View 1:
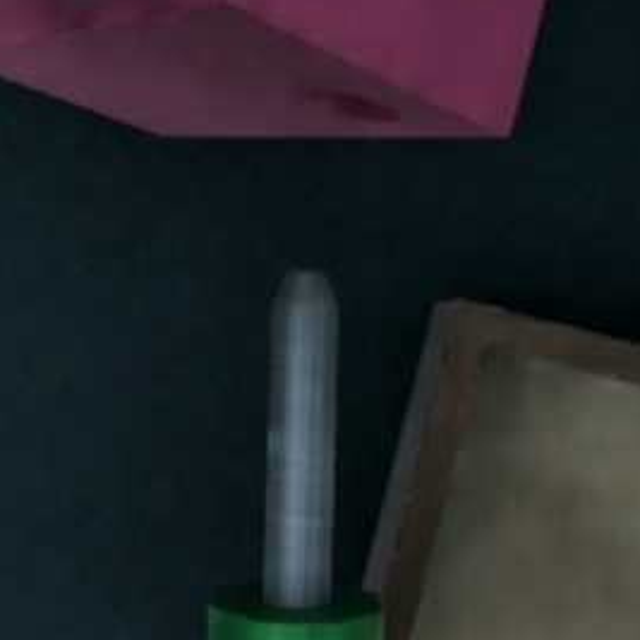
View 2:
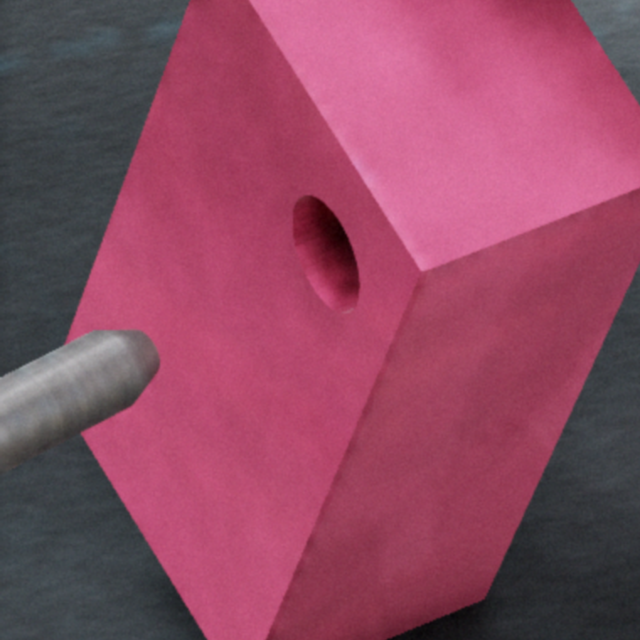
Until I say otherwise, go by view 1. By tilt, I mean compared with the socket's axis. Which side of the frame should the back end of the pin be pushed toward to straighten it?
Left
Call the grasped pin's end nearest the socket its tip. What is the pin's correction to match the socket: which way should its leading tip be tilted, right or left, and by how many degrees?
Right, 12.8 degrees
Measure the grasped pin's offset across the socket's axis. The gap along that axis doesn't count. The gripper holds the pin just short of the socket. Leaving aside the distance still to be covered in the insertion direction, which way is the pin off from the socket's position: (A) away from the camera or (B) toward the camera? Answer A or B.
A
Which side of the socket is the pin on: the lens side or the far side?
the far side
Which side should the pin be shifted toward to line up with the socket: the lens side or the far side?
the lens side
